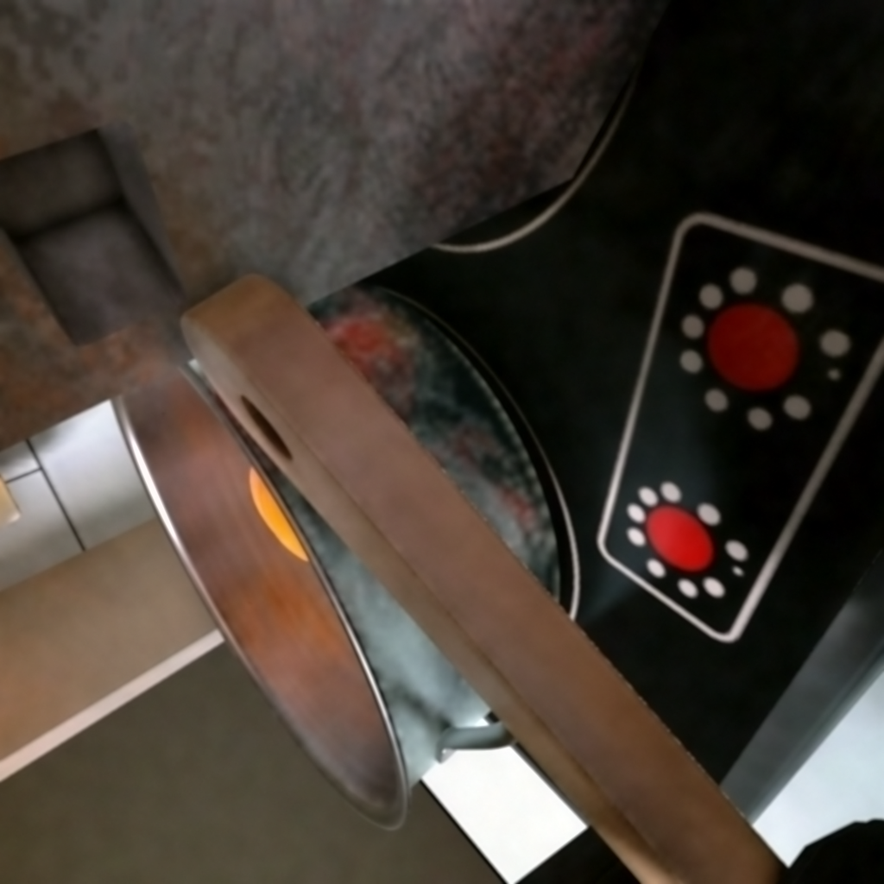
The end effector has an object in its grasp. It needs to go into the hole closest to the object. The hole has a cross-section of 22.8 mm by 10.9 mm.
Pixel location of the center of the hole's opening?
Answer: [98, 253]
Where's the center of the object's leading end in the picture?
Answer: [213, 308]
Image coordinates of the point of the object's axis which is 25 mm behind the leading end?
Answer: [381, 502]
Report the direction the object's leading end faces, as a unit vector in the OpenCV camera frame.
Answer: [-0.66, -0.75, 0.08]
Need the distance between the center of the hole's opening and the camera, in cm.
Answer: 5.9 cm
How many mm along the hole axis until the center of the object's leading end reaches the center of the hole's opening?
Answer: 1.9 mm
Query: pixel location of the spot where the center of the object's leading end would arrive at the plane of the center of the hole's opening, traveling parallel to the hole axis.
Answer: [203, 293]
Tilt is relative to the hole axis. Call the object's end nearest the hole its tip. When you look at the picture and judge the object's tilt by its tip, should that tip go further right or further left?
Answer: The tip should go further right.
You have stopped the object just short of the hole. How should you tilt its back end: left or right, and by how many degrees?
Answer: Left, 8°
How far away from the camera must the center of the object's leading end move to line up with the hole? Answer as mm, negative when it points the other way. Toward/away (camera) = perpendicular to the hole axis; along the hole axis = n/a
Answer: -12.1
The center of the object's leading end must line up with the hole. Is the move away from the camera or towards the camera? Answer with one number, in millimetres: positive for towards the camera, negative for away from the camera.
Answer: 12.1
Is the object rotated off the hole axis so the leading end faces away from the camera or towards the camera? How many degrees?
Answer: 3° towards
